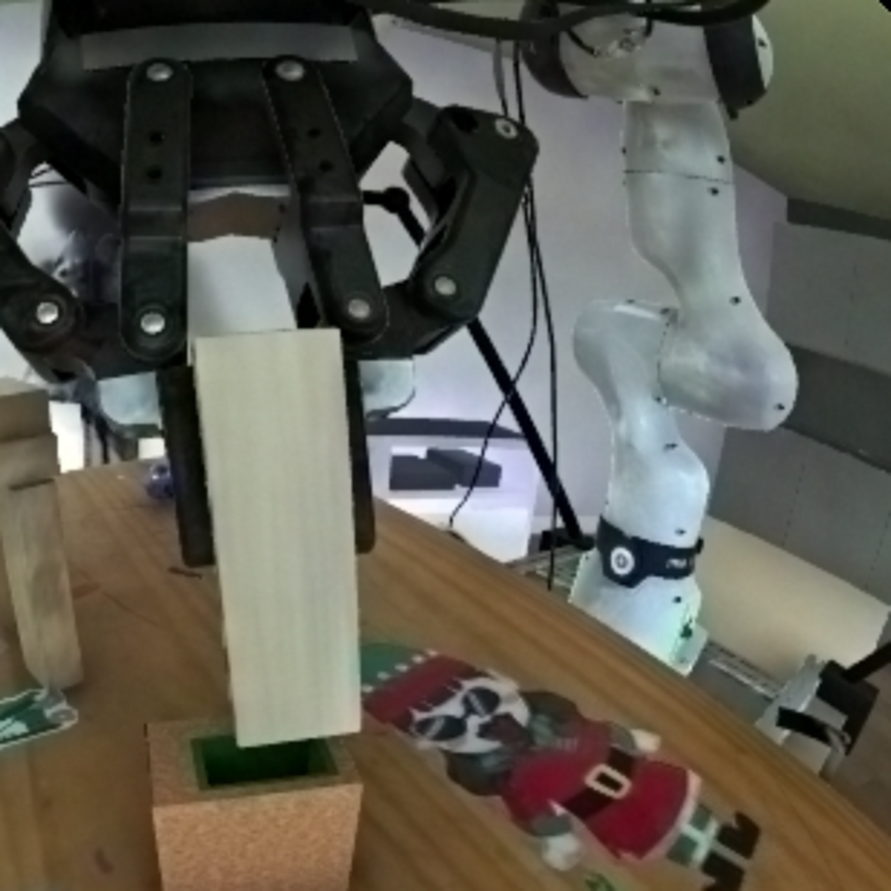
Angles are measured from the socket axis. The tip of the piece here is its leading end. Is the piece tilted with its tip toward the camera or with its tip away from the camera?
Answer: It's tilted 10° with its tip toward the camera.
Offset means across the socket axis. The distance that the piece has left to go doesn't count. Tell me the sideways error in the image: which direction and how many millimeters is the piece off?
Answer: Right, 6.5 mm
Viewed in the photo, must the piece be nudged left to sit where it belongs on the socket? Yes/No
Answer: Yes
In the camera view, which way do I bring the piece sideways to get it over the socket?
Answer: To the left
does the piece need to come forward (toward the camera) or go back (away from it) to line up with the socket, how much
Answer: back, 4.6 mm
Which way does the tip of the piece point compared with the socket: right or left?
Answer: Right
